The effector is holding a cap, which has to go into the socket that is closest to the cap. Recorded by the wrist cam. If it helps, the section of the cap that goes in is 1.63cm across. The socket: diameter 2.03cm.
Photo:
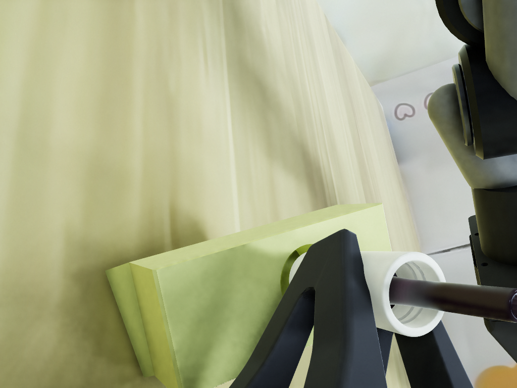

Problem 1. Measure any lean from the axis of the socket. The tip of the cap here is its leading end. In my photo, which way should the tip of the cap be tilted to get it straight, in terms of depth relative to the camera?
Toward the camera
